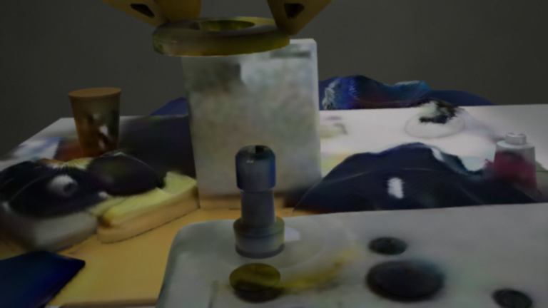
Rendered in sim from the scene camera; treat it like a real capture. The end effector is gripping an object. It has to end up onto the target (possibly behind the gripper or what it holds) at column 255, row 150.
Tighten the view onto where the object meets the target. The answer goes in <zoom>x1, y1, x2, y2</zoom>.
<zoom>130, 0, 320, 190</zoom>
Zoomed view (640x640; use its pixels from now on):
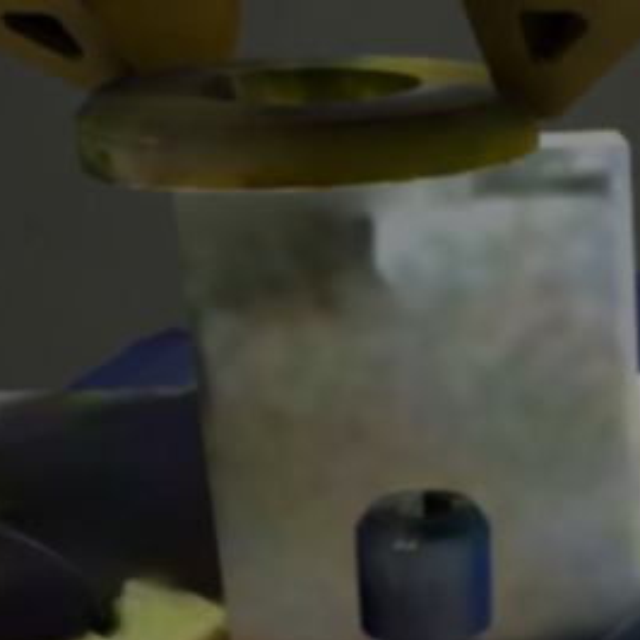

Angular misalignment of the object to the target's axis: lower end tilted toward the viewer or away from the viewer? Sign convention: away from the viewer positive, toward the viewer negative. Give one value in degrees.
+2

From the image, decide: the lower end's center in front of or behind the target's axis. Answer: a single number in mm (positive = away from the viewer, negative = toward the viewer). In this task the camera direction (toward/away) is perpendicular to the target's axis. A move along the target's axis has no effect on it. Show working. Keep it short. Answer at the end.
Lower end at [311, 155], target at [424, 506]
Gap along the axis ≈ 27.9 mm
Pushed straight on, it lands at [329, 487]
Its miss has a component of 23.0 px away from the viewer
Scale that way ≈ 3.48 px/mm
Offset = 23.0 / 3.48 = 6.6 mm
=> +6.6

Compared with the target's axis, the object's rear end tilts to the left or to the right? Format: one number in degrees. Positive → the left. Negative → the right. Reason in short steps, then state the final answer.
Lower end at [311, 155]
10 mm back along its center line: [302, 26]
If it were straight, that would be at [303, 26]
The difference has a component of 1.2 px to the left
At about 12.77 px/mm, that's 1.2 / 12.77 = 0.1 mm
Its rear end leans asin(0.1 / 10) = 1° that way, so its lower end points to the right
=> +1

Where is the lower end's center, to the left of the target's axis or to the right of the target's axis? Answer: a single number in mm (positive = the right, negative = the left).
-7.8
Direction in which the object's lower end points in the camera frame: [0.03, 0.94, 0.34]
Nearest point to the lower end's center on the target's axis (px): [410, 160]
